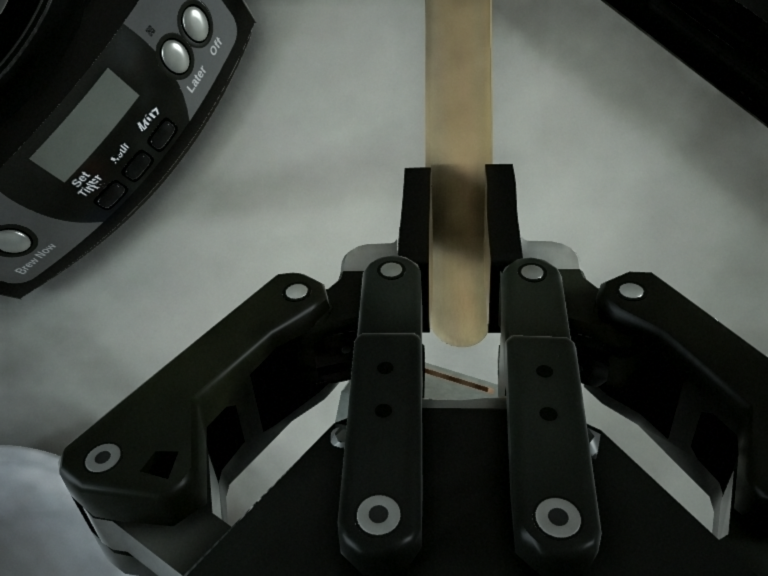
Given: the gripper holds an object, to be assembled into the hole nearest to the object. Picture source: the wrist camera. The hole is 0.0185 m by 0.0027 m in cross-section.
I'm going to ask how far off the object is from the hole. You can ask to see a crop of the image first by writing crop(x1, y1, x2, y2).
crop(340, 140, 640, 440)
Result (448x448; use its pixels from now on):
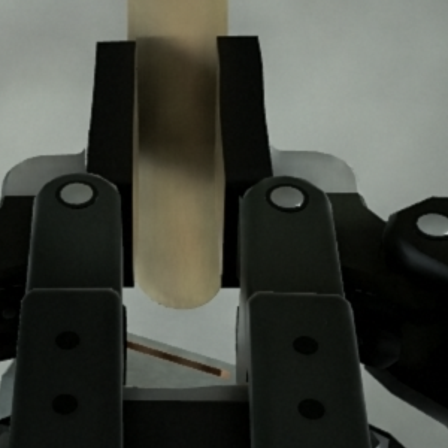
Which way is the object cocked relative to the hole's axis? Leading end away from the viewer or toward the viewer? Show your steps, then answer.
If it were straight, the object would be seen about 65° from end-on
It's seen about 60° from end-on
Its tail end leans 65 - 60 = 5° toward the viewer, so its leading end points away from the viewer
Final answer: away
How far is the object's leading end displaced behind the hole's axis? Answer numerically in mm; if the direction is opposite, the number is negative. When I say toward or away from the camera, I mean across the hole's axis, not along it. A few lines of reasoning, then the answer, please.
Leading end at (177, 307), hole at (171, 358)
Gap along the axis ≈ 4.8 mm
Pushed straight in, it lands at (171, 329)
Its miss has a component of 27.2 px away from the viewer
Scale that way ≈ 2.49 px/mm
Offset = 27.2 / 2.49 = 10.9 mm
Final answer: +10.9
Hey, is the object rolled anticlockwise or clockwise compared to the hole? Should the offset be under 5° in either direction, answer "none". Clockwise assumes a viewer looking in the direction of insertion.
none
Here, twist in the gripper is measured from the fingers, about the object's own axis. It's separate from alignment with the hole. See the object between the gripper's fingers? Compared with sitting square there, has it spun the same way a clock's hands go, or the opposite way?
It has spun the same way as a clock's hands, by 14°.
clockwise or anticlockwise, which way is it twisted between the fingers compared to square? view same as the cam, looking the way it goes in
clockwise
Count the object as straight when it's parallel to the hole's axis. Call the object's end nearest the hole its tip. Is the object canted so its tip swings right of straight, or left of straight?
Right
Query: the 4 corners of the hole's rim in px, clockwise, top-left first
(124, 339), (222, 370), (220, 376), (121, 346)
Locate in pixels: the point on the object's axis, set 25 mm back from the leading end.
(177, 186)
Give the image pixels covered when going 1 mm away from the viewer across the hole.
2.6
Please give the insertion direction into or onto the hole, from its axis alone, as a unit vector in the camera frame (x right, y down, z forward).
[-0.20, 0.90, 0.38]
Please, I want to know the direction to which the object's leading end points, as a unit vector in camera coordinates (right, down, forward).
[0.04, 0.90, 0.44]
